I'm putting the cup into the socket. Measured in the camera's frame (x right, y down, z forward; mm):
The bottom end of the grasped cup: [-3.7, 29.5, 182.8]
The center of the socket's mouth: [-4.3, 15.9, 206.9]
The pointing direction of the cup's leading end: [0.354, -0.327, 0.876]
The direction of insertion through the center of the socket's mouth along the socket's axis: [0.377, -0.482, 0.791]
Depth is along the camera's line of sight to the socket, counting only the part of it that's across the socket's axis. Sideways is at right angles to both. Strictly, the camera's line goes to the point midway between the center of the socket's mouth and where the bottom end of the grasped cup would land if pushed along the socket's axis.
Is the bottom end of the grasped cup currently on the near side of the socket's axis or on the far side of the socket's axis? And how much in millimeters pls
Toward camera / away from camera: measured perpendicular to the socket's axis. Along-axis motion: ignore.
near side, 5.9 mm
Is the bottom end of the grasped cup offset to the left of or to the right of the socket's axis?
right
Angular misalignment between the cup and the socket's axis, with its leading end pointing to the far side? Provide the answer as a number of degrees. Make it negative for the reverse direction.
10
